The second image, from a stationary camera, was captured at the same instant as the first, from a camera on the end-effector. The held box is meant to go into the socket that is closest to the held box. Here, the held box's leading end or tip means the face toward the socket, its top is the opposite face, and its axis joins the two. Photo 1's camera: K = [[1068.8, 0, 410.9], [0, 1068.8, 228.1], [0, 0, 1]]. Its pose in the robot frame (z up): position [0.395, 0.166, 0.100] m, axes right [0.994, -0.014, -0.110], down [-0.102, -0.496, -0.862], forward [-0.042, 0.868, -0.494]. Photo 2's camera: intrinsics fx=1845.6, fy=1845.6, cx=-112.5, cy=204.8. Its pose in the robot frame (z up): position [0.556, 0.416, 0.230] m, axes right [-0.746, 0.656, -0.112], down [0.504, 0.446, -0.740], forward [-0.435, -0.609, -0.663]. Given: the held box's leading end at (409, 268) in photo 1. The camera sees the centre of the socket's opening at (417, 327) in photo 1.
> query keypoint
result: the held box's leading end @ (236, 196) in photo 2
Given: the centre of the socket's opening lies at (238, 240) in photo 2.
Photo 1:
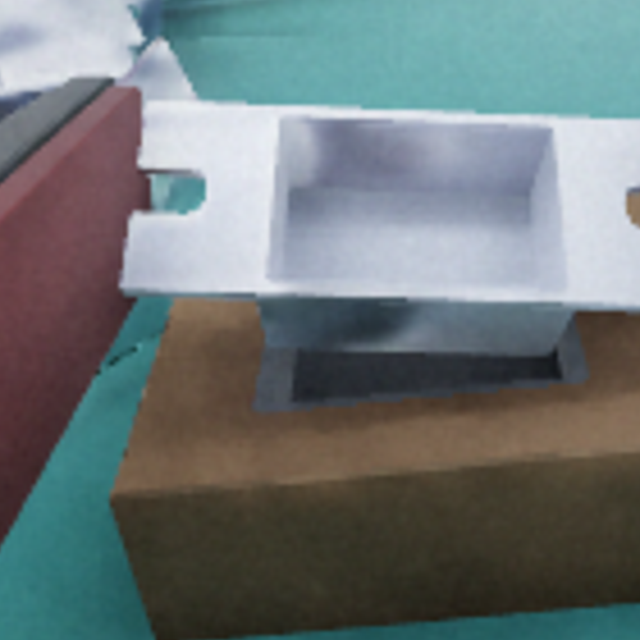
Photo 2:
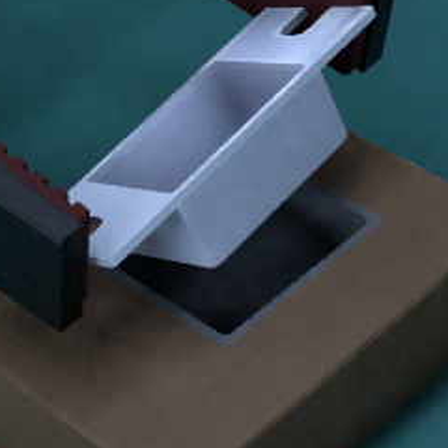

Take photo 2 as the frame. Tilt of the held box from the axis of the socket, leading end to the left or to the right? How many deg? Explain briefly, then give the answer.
Leading end at (236, 196)
10 mm back along its center line: (207, 146)
If it were straight, that would be at (237, 148)
The difference has a component of 29.6 px to the left
At about 6.59 px/mm, that's 29.6 / 6.59 = 4.5 mm
Its top leans asin(4.5 / 10) = 27° that way, so its leading end points to the right
=> Right, 27 deg
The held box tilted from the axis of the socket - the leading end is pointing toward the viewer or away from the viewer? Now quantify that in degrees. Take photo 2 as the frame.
Toward, 11 deg
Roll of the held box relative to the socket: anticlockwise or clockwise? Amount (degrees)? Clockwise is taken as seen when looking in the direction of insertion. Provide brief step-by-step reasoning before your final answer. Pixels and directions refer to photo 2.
Across its leading end, its midline runs from (168, 263) to (301, 132)
Matched to the socket, that would run from (169, 263) to (300, 132)
So it's rolled about 1° clockwise
=> Clockwise, 1 deg
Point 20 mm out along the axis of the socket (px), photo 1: (399, 185)
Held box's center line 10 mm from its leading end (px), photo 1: (415, 222)
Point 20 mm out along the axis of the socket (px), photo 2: (240, 145)
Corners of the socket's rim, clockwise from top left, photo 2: (105, 260), (249, 153), (370, 220), (226, 337)
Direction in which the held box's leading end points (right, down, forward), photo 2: [0.51, 0.77, 0.37]
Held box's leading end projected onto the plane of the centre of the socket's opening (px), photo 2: (235, 238)
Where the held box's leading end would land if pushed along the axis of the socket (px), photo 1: (417, 330)
